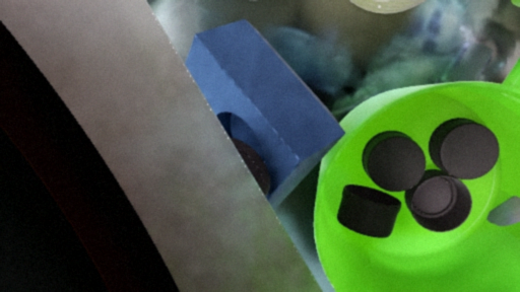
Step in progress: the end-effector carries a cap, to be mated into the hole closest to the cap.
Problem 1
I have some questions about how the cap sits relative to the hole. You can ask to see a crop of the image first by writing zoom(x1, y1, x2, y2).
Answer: zoom(170, 70, 330, 230)
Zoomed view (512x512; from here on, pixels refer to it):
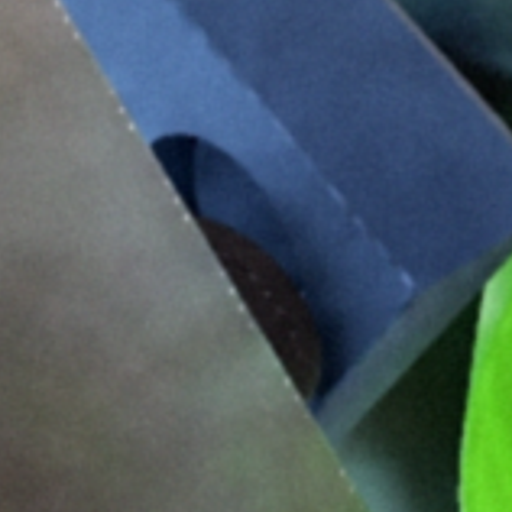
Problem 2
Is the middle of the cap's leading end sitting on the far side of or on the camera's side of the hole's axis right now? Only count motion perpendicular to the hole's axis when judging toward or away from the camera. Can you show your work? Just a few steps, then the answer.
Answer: Leading end at (213, 320), hole at (213, 251)
Gap along the axis ≈ 6.3 mm
Pushed straight in, it lands at (247, 300)
Its miss has a component of 5.1 px towards the camera
Scale that way ≈ 4.09 px/mm
Offset = 5.1 / 4.09 = 1.2 mm
=> camera's side
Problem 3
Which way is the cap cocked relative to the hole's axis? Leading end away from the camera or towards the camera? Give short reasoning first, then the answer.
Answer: If it were straight, the cap would be seen about 58° from end-on
It's seen about 49° from end-on
Its back end leans 58 - 49 = 9° towards the camera, so its leading end points away from the camera
=> away
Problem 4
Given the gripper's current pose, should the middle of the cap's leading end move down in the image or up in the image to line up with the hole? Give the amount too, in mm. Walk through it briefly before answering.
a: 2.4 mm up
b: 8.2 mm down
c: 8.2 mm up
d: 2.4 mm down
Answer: Leading end at (213, 320), hole at (213, 251)
Gap along the axis ≈ 6.3 mm
Pushed straight in, it lands at (247, 300)
Its miss has a component of 59.8 px down in the image
Scale that way ≈ 7.31 px/mm
Offset = 59.8 / 7.31 = 8.2 mm
=> c
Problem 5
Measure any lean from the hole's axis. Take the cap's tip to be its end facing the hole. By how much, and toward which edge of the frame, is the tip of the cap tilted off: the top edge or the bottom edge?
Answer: 11° toward the top edge
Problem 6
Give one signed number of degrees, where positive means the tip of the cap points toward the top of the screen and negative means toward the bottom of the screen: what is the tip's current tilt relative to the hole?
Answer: 11
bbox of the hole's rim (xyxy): [131, 133, 302, 363]
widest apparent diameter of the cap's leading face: 250 px
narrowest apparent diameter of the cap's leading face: 164 px
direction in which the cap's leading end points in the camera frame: [0.50, -0.50, 0.71]
